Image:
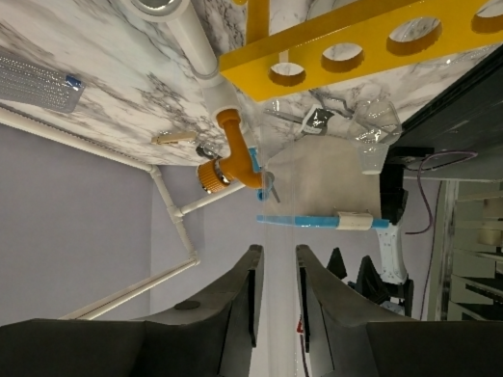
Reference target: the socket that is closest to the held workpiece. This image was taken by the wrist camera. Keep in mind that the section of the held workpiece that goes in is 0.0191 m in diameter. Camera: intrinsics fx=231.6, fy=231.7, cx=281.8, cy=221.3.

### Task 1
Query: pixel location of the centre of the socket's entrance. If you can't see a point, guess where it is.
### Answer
(287, 75)

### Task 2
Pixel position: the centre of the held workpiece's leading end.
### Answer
(276, 98)

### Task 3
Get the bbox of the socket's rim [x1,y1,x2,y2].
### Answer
[268, 62, 305, 86]

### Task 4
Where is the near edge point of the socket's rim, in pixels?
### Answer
(288, 62)

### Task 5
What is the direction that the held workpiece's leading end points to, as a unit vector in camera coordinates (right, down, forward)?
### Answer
[-0.02, -0.99, -0.11]

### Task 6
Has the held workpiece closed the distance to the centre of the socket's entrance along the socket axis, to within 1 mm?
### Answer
No

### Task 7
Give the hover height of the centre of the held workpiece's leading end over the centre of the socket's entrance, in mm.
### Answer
13.0

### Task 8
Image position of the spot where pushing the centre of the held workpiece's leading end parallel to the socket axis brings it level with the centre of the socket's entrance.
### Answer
(277, 75)

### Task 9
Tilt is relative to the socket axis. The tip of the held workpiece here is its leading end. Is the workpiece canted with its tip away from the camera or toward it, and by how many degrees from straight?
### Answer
Tip toward the camera, 5°

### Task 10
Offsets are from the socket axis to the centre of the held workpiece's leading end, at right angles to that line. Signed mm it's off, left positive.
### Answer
5.8 mm
